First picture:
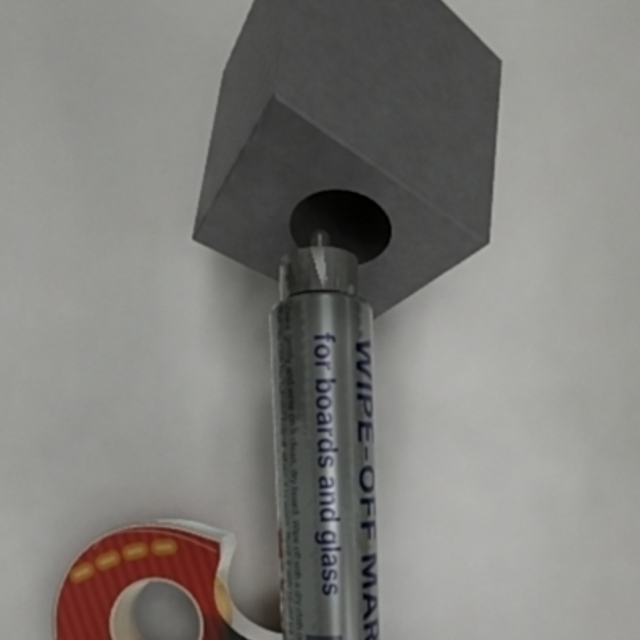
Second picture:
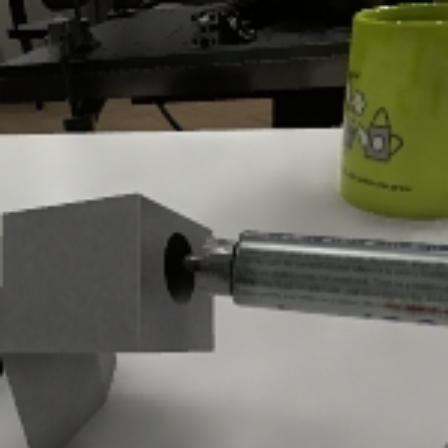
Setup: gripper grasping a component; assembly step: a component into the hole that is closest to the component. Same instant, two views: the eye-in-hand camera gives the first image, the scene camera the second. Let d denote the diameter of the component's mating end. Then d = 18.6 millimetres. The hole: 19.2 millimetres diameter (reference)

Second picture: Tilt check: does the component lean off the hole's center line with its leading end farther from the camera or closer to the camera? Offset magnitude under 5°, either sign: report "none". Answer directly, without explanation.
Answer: Closer
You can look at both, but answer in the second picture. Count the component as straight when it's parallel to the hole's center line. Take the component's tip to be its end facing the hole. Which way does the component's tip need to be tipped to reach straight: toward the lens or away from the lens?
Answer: Away from the lens, by 14°.
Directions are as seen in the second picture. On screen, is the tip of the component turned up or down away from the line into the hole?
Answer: up
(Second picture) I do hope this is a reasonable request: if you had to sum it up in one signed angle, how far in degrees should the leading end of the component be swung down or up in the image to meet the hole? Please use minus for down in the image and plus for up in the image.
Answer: -9°
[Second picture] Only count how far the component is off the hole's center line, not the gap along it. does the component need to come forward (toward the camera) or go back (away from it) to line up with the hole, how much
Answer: back, 4.8 mm
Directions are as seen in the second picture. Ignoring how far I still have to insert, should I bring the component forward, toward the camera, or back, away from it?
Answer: I should bring it back.
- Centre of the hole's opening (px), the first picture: [340, 231]
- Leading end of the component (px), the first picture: [318, 230]
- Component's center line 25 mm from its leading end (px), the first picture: [323, 372]
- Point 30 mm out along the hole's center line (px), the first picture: [320, 381]
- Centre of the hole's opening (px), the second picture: [180, 269]
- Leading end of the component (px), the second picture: [183, 262]
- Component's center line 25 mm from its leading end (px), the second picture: [284, 270]
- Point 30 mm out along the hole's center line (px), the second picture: [295, 260]
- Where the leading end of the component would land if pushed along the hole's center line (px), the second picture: [172, 263]
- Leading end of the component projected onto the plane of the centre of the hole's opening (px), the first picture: [320, 215]
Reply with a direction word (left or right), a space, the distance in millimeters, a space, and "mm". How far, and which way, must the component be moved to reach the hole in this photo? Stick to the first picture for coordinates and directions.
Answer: right 4.0 mm
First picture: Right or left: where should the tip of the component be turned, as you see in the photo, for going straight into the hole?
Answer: right
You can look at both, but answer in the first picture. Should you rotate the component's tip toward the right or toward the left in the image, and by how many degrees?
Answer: Toward the right, 10°
